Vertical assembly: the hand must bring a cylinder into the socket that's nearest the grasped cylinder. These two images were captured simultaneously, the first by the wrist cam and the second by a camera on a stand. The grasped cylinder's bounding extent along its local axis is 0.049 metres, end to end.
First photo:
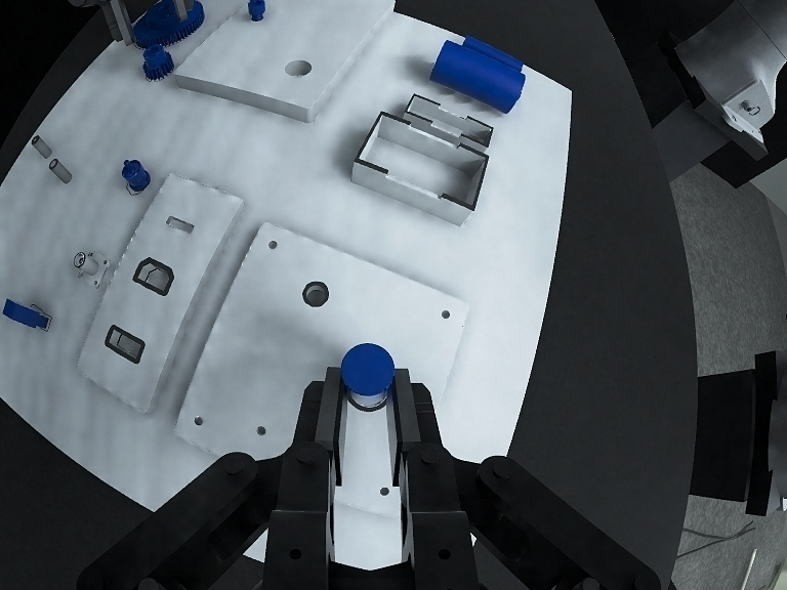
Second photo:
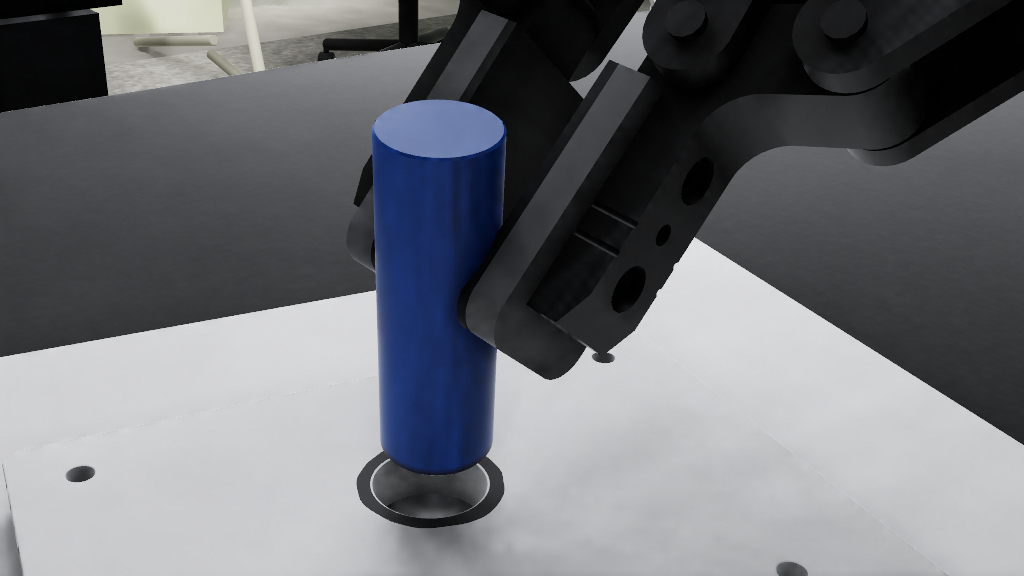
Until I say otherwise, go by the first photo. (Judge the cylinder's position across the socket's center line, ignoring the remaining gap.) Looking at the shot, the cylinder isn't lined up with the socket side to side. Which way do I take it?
Right

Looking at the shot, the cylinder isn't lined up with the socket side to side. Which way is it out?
Left

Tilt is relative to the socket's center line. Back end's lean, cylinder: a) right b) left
b

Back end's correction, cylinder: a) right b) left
a

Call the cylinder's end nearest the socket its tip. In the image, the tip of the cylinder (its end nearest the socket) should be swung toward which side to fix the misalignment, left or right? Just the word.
left

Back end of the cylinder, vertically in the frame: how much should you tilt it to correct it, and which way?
6°, down

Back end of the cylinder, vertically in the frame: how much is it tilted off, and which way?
6°, up
